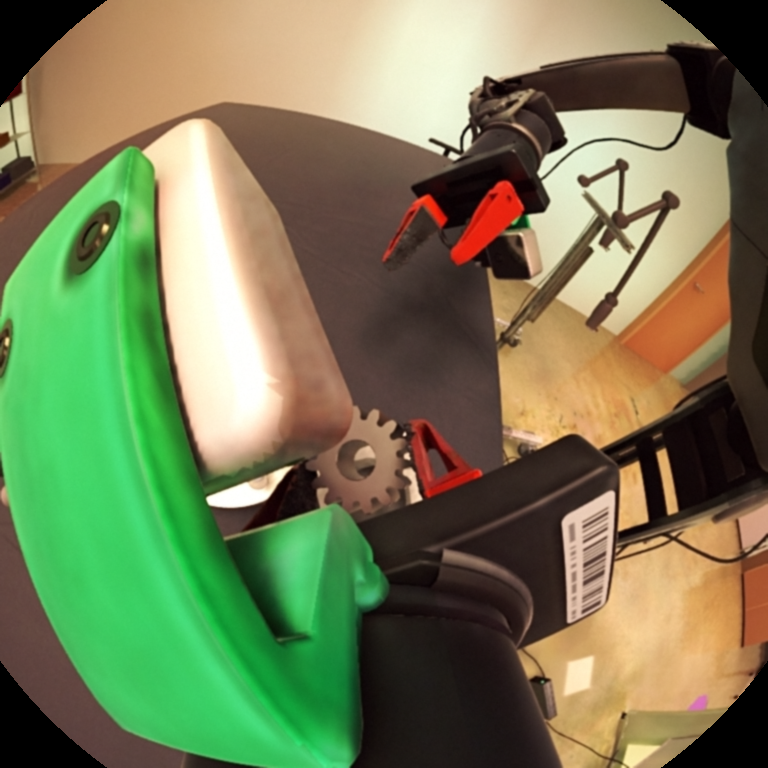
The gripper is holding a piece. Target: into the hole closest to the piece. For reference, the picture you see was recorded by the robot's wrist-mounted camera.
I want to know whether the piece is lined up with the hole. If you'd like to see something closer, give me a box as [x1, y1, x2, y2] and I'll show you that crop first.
[270, 400, 490, 620]
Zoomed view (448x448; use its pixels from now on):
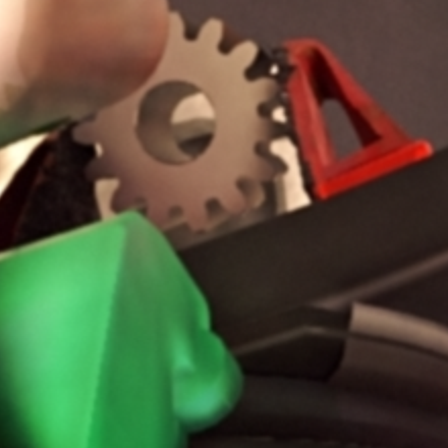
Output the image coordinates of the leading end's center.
(204, 126)
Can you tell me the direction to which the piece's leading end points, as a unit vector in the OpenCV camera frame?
[0.18, 0.26, 0.95]
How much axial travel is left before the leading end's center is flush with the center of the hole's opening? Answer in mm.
Unclear when looking along the axis: about 38 to 58 mm. A side view would settle it.
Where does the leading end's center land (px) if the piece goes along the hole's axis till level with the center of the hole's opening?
(241, 146)
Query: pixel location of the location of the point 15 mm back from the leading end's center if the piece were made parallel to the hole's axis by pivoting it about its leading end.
(186, 115)
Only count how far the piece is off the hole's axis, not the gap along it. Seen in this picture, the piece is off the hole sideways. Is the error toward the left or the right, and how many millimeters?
Toward the right, 11.9 mm
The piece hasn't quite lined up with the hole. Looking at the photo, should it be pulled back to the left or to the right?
It should be pulled back to the left.
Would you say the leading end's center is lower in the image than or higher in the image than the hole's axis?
higher
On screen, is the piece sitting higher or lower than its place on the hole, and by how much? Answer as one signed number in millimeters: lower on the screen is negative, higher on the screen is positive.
+15.9 mm
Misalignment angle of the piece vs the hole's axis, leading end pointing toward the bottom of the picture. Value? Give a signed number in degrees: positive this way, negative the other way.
-6
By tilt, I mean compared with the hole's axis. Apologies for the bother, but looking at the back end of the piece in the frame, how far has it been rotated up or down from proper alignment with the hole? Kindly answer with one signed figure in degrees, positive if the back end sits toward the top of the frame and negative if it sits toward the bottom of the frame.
-6°
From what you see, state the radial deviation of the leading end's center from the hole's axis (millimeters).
19.9
